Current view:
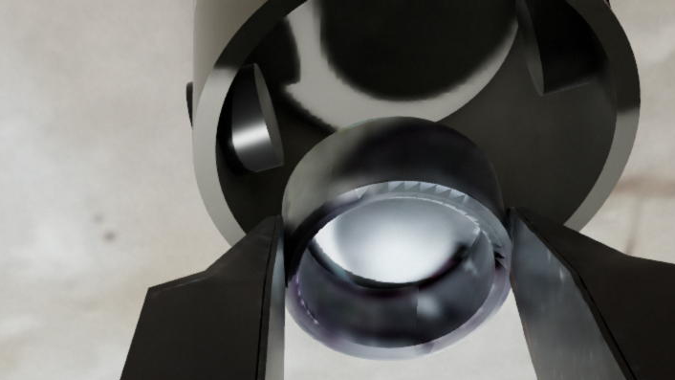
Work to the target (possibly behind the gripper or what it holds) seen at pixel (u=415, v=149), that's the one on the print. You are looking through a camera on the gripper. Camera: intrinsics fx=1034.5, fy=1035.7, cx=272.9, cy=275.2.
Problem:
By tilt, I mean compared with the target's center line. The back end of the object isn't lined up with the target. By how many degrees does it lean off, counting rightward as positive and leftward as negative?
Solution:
-3°
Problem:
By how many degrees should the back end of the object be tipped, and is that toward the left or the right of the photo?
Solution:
3°, toward the right.
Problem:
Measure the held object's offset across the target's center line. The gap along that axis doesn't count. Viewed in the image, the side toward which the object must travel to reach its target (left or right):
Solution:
Right
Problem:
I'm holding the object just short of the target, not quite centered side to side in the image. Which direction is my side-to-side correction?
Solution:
Rightward.
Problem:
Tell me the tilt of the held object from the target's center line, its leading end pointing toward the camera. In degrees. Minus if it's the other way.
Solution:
-3
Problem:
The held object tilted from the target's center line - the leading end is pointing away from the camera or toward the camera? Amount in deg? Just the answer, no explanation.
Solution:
Away, 3°
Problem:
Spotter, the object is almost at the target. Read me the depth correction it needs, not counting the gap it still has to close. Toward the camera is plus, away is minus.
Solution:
+4.3 mm
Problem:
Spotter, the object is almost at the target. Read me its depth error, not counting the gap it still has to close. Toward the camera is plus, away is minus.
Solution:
-4.3 mm
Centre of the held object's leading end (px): [389, 205]
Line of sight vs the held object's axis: 37°
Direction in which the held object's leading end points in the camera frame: [0.01, -0.65, 0.76]
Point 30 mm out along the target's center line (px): [455, 300]
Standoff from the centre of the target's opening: 5.2 mm
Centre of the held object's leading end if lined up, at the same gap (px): [421, 172]
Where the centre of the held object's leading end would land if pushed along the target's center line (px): [384, 182]
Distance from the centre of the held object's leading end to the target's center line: 6.7 mm
